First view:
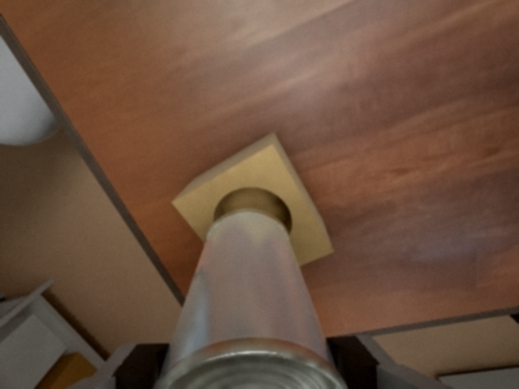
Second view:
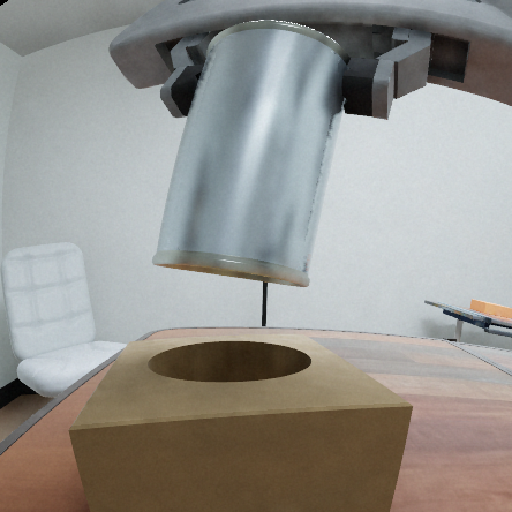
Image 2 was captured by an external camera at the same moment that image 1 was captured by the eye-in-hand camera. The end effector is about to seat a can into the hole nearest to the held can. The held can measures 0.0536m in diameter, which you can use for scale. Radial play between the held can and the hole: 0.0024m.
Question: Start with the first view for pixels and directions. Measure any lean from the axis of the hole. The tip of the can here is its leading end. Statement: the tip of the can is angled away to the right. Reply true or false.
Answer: false

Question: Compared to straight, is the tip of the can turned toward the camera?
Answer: No
